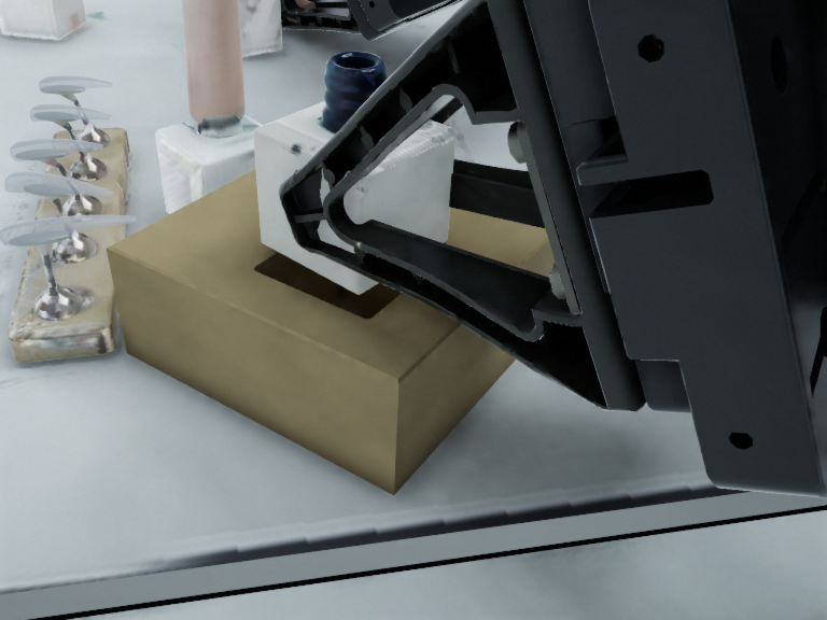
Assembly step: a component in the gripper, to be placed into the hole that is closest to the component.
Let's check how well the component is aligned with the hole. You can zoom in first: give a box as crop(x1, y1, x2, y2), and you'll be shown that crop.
crop(160, 40, 610, 490)
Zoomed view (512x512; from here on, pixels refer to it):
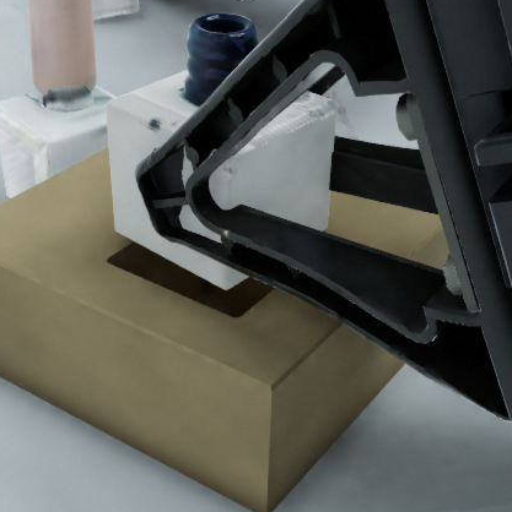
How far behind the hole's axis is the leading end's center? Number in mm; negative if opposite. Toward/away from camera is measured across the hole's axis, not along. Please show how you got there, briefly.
Leading end at (222, 231), hole at (218, 252)
Gap along the axis ≈ 3.1 mm
Pushed straight in, it lands at (222, 245)
Its miss has a component of 6.7 px away from the viewer
Scale that way ≈ 2.78 px/mm
Offset = 6.7 / 2.78 = 2.4 mm
Answer: +2.4
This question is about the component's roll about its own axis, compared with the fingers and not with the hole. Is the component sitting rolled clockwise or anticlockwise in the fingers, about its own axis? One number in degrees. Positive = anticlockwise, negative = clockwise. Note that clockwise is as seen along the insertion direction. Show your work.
Across its leading end, its midline runs from (168, 204) to (280, 261)
Square in the fingers, that would run from (161, 208) to (286, 256)
So it's rolled about 7° clockwise
Answer: -7
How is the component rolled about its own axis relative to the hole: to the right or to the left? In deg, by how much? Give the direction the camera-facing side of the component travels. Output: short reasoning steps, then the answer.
Across its leading end, its midline runs from (168, 204) to (280, 261)
Matched to the hole, that would run from (162, 208) to (286, 257)
So it's rolled about 7° to the left
Answer: Left, 7 deg
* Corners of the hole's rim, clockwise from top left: (103, 261), (203, 196), (329, 243), (237, 319)
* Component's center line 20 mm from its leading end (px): (222, 138)
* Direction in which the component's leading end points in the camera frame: [-0.04, 0.80, 0.59]
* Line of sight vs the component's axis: 58 deg
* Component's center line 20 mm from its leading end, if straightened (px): (222, 137)
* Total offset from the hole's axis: 2.5 mm
